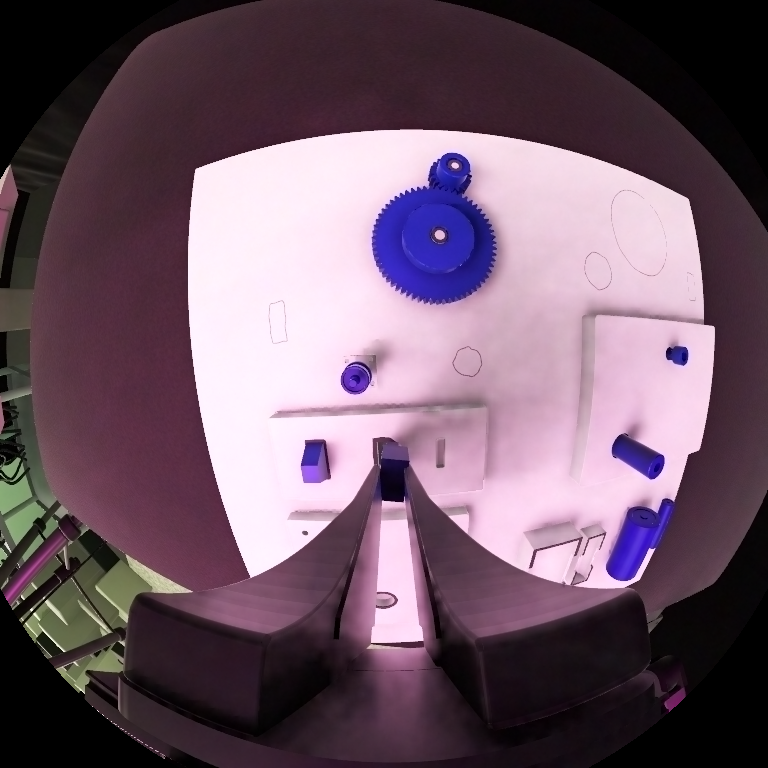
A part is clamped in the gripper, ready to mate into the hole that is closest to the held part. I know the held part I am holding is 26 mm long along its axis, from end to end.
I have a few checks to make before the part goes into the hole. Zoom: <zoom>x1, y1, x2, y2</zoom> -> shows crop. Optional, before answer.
<zoom>340, 400, 440, 500</zoom>
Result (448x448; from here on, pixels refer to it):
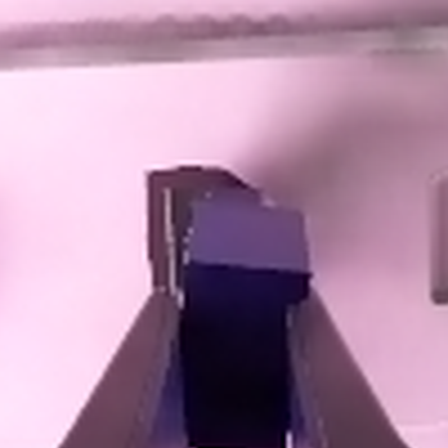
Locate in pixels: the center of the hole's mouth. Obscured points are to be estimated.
(210, 258)
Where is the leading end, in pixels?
(237, 254)
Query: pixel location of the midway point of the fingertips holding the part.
(226, 309)
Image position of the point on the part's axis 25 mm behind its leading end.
(237, 357)
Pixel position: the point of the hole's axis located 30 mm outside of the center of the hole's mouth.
(210, 386)
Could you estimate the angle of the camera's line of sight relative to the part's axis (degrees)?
24 degrees
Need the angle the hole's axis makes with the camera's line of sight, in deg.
25 degrees
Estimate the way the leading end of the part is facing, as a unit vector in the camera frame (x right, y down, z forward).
[0.03, -0.17, 0.98]
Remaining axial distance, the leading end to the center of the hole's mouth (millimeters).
3.6 mm
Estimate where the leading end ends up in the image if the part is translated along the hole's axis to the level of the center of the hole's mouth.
(237, 242)
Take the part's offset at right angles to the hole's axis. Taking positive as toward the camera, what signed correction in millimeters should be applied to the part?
-2.1 mm
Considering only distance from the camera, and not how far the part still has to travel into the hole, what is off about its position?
It is too close to the camera
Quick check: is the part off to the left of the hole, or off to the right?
It's off to the right.
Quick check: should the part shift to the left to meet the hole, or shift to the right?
It should shift to the left.
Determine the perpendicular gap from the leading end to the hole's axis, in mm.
3.8 mm
